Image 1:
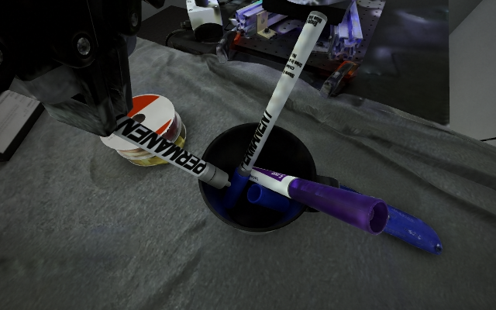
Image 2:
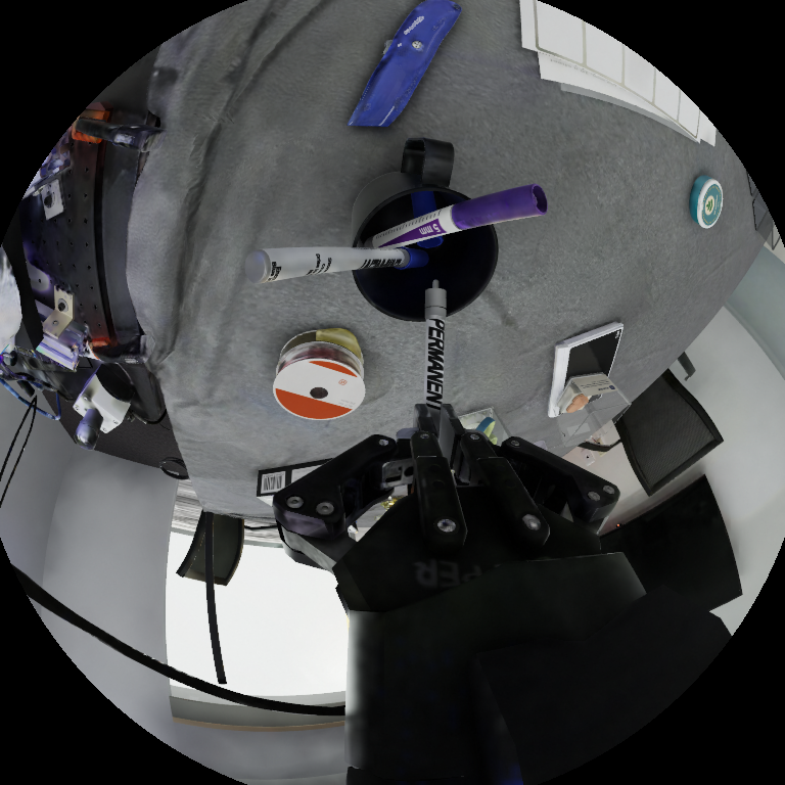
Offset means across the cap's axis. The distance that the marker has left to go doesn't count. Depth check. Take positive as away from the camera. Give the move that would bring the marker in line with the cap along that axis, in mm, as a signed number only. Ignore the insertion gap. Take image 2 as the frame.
-1.6
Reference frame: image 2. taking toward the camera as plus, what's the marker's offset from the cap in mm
-1.6 mm
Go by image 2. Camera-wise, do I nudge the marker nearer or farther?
nearer
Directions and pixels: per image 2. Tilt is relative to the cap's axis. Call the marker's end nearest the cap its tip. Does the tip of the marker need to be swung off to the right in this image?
No.
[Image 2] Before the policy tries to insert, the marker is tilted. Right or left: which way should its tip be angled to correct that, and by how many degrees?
Left, 7 degrees
